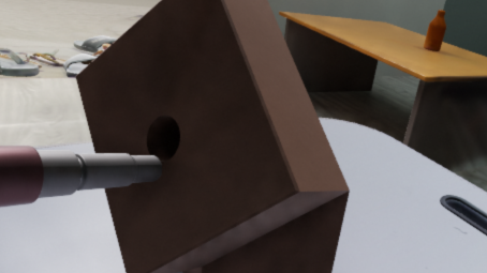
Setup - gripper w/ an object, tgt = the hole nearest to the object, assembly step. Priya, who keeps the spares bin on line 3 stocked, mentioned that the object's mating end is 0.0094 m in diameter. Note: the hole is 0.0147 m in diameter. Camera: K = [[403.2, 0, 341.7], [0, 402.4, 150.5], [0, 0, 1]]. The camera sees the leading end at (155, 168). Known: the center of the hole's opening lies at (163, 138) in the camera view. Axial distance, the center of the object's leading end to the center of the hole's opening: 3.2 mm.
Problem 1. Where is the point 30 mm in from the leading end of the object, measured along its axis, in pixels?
(44, 173)

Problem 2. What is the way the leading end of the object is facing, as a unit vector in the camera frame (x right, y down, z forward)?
[0.48, -0.01, 0.88]

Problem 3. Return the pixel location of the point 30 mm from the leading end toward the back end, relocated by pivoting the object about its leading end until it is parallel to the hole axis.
(48, 163)

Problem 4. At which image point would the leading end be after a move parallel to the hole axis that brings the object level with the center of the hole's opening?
(164, 168)

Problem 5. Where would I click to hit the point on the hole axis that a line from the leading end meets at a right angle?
(154, 137)

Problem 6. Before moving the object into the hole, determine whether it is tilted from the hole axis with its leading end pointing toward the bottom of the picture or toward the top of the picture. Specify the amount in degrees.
up, 5°

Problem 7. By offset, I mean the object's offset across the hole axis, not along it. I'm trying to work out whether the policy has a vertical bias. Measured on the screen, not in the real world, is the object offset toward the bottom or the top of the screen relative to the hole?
Bottom

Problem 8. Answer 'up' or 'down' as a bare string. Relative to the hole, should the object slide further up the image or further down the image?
up

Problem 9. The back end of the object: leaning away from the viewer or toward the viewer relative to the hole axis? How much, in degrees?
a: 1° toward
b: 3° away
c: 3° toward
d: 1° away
b

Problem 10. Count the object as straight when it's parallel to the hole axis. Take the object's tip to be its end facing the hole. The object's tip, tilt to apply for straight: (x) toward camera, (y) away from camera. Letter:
y

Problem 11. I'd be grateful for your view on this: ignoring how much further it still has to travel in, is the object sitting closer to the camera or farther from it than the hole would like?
closer

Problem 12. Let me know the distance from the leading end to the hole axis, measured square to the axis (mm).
9.6 mm
